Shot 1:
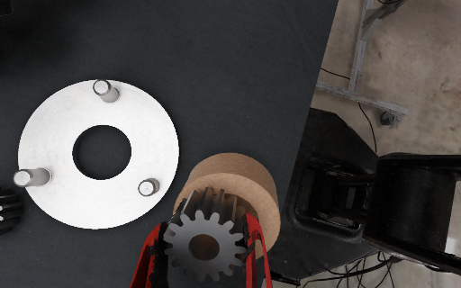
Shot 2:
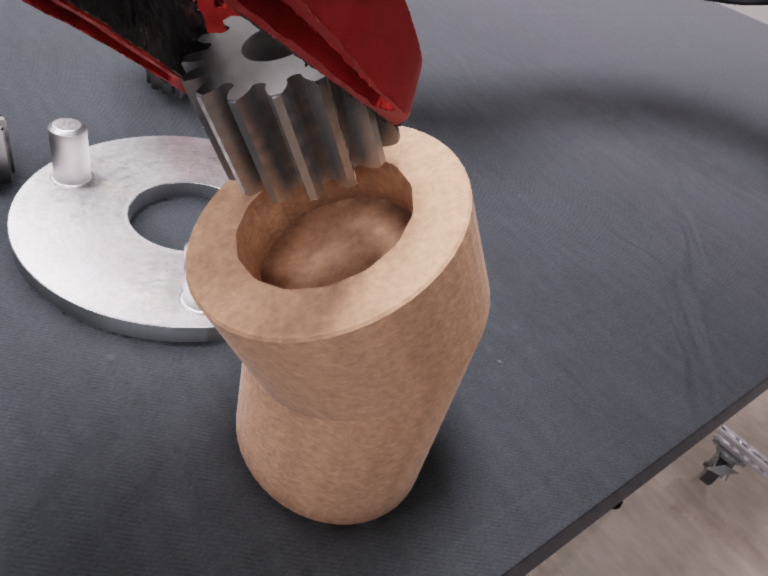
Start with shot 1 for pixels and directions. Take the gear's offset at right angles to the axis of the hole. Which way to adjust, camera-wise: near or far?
Far.
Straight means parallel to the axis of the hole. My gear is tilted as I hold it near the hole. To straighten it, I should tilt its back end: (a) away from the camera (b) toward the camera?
a
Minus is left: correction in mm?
9 mm
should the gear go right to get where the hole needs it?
yes
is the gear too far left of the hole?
yes
